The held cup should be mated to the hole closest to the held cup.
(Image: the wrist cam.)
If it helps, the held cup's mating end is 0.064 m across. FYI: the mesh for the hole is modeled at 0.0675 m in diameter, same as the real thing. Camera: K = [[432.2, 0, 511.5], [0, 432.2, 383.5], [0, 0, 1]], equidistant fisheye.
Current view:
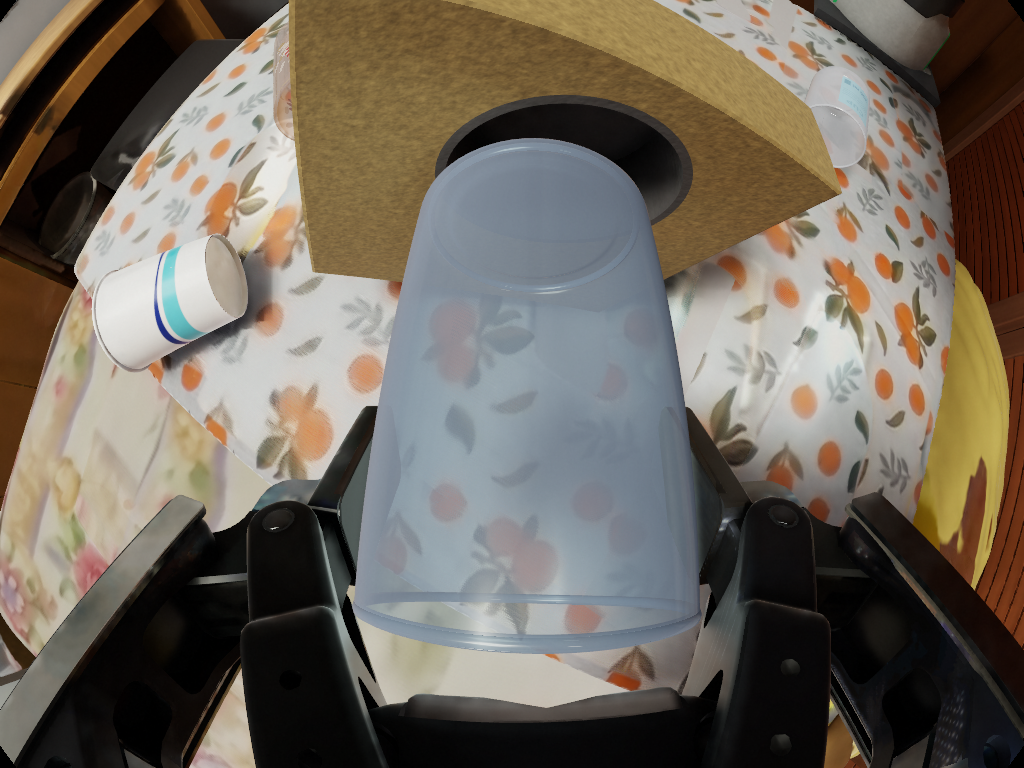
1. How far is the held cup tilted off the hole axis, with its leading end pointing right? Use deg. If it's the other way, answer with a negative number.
-1

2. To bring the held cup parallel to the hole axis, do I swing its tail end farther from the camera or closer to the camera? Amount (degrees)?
15 deg farther

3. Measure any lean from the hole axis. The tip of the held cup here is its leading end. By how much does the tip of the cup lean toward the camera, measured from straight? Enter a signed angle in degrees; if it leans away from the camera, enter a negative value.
-15°

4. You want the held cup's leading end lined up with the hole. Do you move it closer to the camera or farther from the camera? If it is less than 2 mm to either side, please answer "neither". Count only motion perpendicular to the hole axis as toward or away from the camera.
Closer

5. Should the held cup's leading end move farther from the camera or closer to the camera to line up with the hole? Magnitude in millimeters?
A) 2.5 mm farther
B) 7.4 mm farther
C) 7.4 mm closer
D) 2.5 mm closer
D

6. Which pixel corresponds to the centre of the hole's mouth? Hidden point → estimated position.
(564, 186)

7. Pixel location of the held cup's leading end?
(534, 225)

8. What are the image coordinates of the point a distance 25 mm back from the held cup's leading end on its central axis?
(533, 298)

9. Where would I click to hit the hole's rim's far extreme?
(561, 239)

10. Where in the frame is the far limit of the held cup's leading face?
(537, 289)

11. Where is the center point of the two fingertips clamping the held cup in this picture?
(527, 428)

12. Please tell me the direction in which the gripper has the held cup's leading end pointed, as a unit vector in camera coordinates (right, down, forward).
[0.03, -0.92, 0.39]

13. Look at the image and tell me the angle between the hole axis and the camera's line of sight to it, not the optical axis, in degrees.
55

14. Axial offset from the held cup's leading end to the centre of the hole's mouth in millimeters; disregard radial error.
12.0 mm

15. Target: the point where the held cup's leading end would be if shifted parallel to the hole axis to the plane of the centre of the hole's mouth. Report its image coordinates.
(534, 190)

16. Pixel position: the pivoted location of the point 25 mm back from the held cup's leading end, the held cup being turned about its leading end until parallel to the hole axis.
(532, 309)
